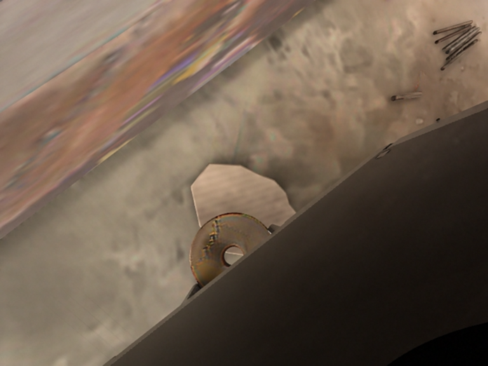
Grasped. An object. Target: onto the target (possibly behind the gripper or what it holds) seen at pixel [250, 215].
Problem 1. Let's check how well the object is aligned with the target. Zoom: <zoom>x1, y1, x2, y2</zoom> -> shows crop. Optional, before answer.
<zoom>60, 86, 340, 366</zoom>
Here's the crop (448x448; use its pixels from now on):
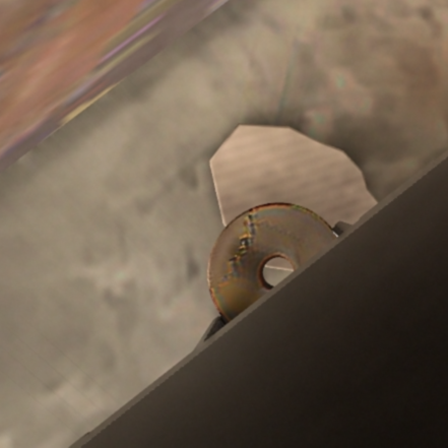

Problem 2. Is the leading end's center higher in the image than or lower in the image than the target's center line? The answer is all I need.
Lower

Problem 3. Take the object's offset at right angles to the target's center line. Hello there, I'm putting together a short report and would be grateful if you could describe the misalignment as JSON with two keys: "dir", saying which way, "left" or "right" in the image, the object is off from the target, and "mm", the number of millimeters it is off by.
{"dir": "left", "mm": 24.0}

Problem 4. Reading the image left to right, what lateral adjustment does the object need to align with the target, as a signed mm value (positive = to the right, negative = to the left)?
+24.0 mm

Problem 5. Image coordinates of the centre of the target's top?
[305, 206]

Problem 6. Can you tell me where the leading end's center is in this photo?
[278, 271]

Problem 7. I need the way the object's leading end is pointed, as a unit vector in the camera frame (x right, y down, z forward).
[-0.09, 0.01, 1.00]

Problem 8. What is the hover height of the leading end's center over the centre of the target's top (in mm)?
37.6 mm

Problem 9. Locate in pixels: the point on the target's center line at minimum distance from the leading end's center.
[322, 218]
